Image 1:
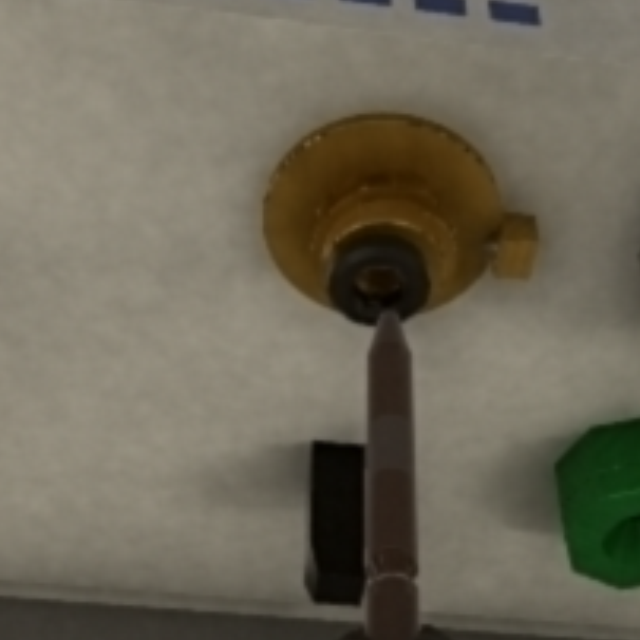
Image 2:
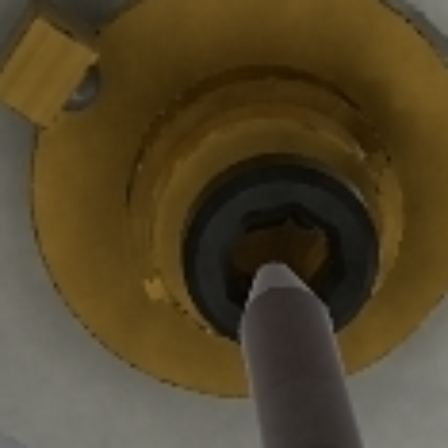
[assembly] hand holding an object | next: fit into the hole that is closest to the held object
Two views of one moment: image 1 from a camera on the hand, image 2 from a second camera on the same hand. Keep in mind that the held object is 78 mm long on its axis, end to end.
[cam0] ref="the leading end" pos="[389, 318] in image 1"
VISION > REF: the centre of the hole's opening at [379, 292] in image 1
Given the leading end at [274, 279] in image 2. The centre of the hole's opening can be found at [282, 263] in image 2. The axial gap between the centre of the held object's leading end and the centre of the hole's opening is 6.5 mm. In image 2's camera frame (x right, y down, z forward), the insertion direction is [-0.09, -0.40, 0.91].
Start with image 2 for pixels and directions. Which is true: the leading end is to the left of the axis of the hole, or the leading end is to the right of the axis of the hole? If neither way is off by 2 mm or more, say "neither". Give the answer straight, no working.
neither
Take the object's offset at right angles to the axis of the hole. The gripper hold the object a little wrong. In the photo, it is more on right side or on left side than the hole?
Left side
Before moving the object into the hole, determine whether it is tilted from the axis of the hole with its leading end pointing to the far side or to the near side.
near side
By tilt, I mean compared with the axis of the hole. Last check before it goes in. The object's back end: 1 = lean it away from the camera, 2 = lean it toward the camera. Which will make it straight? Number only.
2
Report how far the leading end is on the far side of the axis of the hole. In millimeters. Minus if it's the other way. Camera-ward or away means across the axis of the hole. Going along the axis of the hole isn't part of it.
-1.2
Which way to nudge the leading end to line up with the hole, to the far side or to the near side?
far side
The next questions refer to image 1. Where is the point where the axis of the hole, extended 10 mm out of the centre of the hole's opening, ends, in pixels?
[380, 330]
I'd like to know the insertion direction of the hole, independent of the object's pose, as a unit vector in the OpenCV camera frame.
[-0.03, -0.77, 0.64]
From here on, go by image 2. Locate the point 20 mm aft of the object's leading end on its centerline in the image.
[295, 372]
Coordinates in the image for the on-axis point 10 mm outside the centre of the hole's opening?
[292, 302]
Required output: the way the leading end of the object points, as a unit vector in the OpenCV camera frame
[-0.09, -0.43, 0.90]
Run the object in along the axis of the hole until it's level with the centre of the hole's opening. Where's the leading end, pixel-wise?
[267, 254]
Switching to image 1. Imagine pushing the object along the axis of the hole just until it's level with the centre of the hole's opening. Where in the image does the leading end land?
[388, 293]
